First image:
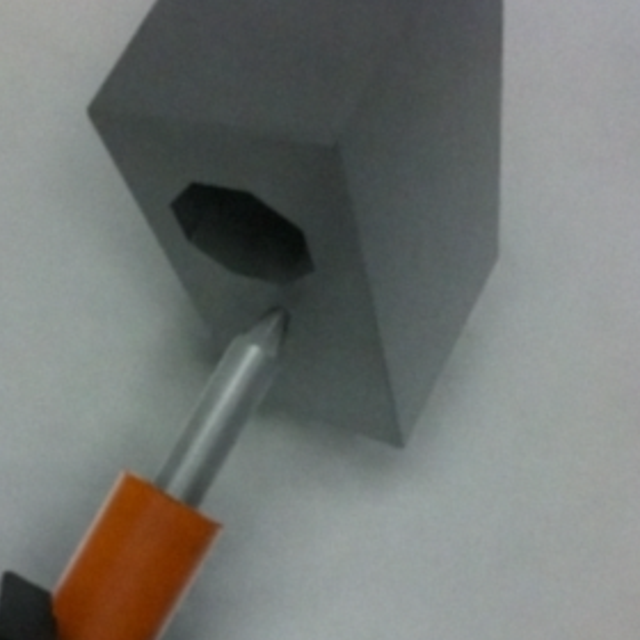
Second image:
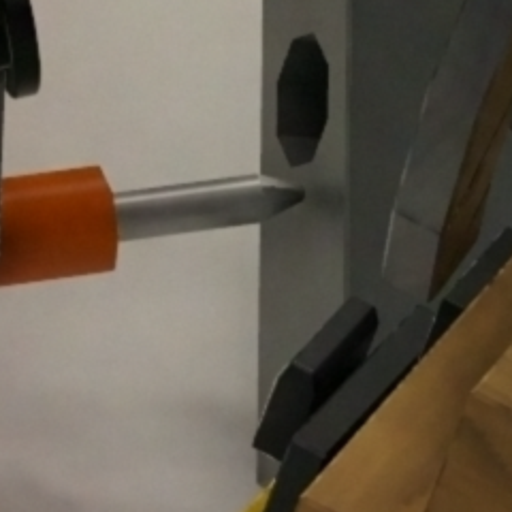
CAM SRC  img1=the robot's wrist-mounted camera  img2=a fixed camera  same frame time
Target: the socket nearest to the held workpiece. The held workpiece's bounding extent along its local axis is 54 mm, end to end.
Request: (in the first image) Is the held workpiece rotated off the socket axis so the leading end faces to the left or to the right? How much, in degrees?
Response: 1° right
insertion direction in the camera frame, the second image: [0.90, 0.06, 0.43]
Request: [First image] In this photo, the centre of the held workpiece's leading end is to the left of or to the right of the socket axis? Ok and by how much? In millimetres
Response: 8.2 mm right
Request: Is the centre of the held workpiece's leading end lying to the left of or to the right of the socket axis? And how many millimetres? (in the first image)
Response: 8.2 mm right
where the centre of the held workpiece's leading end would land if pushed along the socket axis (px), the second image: (309, 192)
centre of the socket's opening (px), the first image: (240, 236)
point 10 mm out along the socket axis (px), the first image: (197, 311)
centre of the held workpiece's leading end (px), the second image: (302, 192)
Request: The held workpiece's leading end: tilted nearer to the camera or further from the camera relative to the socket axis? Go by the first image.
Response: nearer
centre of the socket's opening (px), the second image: (302, 100)
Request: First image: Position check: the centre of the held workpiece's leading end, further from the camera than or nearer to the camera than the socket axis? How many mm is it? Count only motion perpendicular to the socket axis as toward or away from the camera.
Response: 9.1 mm further
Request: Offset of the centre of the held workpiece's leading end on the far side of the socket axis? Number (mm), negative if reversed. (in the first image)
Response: +9.1
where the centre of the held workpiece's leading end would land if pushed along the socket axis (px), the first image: (285, 302)
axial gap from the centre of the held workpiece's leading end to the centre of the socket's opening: 0.9 mm
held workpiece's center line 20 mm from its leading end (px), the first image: (198, 453)
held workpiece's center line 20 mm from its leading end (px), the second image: (149, 213)
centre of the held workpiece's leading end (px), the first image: (282, 308)
